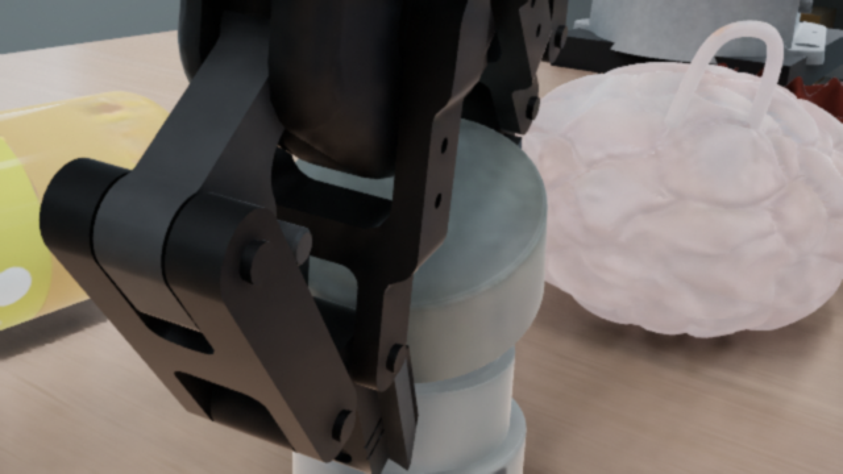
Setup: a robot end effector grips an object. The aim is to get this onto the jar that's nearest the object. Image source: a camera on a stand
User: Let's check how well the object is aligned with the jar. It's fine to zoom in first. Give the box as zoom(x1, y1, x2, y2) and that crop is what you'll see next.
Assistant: zoom(320, 50, 700, 430)
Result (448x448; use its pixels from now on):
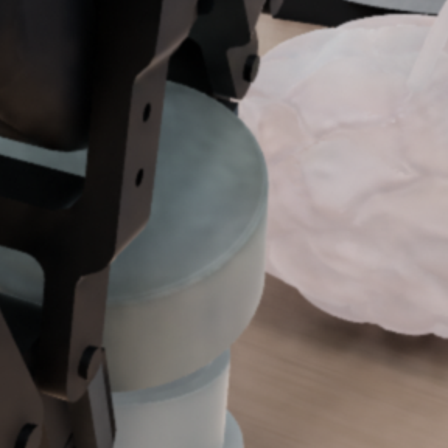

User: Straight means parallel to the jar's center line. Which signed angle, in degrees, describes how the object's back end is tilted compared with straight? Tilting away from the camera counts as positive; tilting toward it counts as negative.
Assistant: -26°

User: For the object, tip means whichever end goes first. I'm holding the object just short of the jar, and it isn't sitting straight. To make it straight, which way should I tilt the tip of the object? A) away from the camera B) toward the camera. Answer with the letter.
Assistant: B

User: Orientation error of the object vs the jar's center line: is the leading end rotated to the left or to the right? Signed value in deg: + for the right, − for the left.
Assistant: 5
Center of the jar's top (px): [109, 343]
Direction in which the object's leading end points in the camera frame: [0.06, 0.69, 0.72]
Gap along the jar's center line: 15 mm
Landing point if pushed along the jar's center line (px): [110, 342]
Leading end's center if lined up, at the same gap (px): [111, 269]
